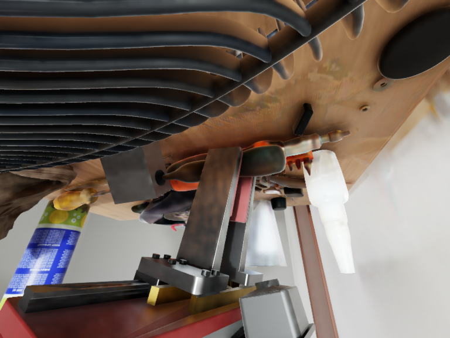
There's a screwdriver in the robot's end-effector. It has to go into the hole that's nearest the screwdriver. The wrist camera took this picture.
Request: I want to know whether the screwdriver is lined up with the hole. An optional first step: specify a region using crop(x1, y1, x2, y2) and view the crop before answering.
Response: crop(130, 120, 230, 220)
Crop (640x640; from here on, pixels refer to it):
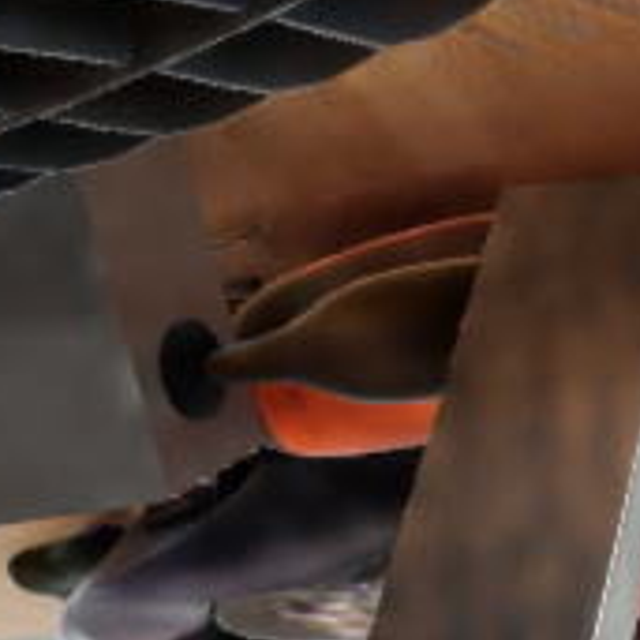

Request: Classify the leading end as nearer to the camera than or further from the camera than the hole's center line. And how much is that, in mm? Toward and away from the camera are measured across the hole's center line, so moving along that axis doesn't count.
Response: 3.9 mm further

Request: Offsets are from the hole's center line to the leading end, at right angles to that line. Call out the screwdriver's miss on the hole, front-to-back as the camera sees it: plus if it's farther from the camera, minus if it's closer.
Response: +3.9 mm

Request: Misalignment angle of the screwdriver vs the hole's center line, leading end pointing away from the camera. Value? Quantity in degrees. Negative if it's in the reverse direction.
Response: 11

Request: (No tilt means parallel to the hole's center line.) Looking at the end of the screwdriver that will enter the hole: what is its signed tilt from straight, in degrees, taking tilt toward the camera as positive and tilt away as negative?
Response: -11°

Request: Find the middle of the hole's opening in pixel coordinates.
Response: (194, 369)

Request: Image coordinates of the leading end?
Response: (213, 368)

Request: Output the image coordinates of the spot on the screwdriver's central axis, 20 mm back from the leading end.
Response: (324, 349)

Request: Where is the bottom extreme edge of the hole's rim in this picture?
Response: (204, 422)

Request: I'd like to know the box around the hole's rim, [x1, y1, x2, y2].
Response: [158, 317, 227, 422]

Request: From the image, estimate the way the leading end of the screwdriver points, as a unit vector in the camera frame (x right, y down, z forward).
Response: [-0.86, 0.14, 0.48]

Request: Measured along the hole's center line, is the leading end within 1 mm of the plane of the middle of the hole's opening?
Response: Yes

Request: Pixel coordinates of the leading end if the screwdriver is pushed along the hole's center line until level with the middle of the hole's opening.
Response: (212, 368)

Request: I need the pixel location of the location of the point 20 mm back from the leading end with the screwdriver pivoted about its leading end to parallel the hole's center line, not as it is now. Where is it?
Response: (340, 344)
